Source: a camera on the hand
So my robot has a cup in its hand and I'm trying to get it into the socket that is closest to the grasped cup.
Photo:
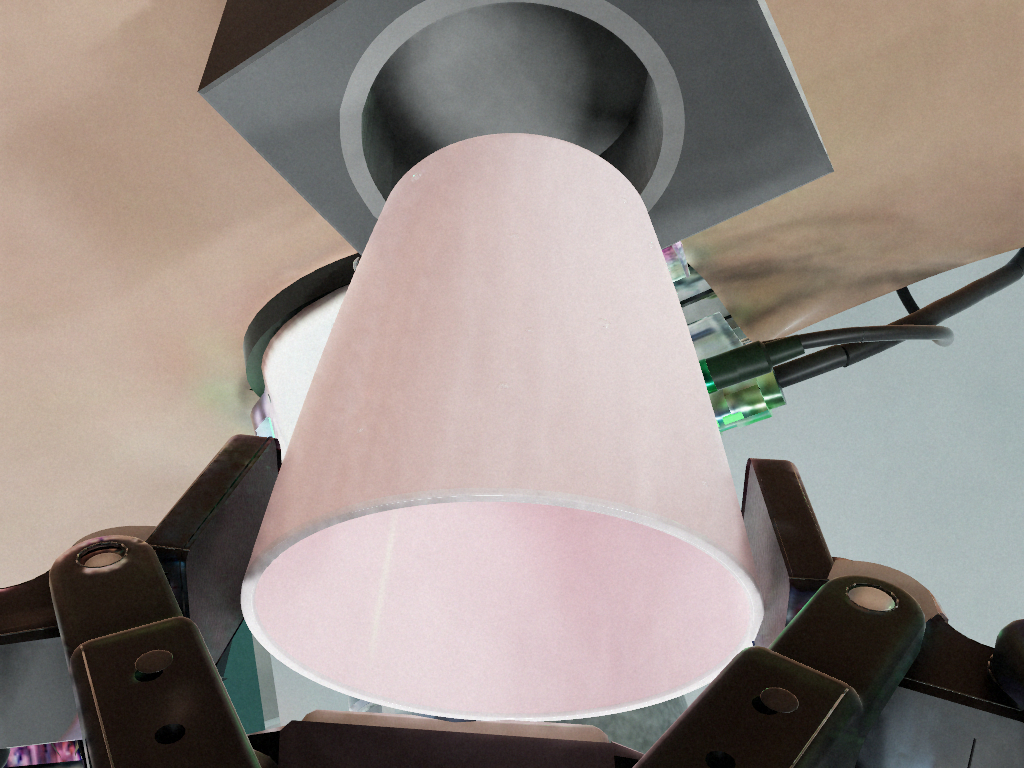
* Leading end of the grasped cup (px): (515, 237)
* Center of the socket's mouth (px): (512, 145)
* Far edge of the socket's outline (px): (517, 257)
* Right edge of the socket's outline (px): (663, 138)
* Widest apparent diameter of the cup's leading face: 266 px
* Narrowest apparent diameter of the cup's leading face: 197 px
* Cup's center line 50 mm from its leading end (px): (508, 440)
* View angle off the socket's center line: 36°
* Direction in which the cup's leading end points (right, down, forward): [0.03, -0.78, 0.62]
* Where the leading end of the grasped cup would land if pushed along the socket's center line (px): (512, 162)
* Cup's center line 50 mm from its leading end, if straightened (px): (524, 435)
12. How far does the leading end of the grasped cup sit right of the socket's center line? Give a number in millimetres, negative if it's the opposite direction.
0
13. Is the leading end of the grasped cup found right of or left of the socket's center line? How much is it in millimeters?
0 mm
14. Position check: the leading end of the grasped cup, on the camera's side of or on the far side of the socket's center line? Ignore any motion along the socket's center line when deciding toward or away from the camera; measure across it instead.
Far side
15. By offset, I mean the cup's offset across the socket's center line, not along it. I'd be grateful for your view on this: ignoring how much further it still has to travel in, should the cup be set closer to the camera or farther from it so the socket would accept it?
closer
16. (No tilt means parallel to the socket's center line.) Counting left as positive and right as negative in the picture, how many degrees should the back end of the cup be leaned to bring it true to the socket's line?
-3°
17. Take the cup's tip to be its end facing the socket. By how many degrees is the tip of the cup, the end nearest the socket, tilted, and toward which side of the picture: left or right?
3° to the right
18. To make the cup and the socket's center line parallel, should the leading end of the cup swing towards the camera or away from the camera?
Away
